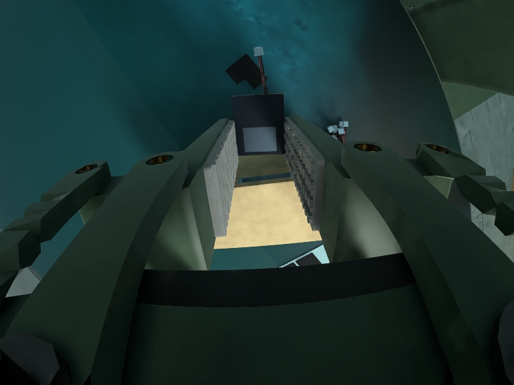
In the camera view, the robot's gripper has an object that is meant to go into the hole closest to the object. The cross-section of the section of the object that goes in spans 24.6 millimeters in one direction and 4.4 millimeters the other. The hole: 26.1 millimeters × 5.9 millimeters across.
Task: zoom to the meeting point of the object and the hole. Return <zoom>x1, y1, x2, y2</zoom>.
<zoom>130, 10, 340, 220</zoom>
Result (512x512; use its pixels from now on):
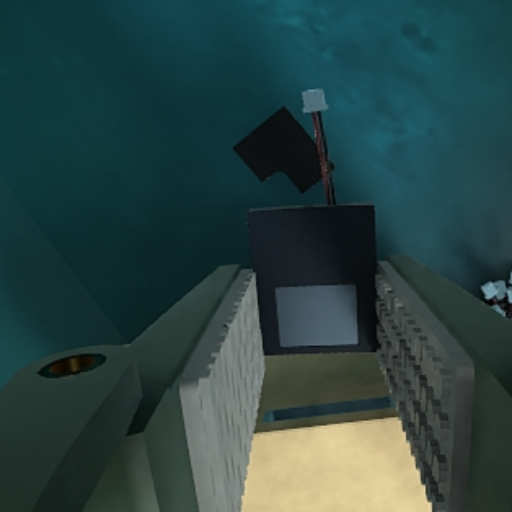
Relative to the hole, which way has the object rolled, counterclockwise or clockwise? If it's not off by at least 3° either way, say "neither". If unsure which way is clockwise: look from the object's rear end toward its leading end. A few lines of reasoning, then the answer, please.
Across its leading end, its midline runs from (262, 352) to (378, 348)
Matched to the hole, that would run from (262, 352) to (378, 348)
So it's rolled about 0°
So: neither
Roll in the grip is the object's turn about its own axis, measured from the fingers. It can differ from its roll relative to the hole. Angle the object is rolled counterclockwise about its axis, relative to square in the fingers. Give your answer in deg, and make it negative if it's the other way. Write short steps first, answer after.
Across its leading end, its midline runs from (262, 352) to (378, 348)
Square in the fingers, that would run from (261, 353) to (378, 346)
So it's rolled about 5° clockwise
So: -5
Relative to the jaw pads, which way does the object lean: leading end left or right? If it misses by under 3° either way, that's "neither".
neither
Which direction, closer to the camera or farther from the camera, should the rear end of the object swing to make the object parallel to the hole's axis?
farther
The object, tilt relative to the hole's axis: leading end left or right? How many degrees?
left, 6°
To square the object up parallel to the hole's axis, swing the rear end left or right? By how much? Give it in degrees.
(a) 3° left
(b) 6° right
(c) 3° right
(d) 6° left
d
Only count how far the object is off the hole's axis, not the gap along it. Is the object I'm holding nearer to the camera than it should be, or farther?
It's farther than it should be.
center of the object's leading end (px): (320, 349)
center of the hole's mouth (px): (329, 408)
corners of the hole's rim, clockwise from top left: (272, 410), (389, 396), (390, 407), (268, 421)
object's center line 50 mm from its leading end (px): (304, 107)
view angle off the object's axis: 69°
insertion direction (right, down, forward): [0.16, 0.88, 0.44]
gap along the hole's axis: 12.5 mm
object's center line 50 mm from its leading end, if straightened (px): (278, 112)
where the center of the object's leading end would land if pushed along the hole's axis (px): (329, 403)
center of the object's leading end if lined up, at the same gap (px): (320, 354)
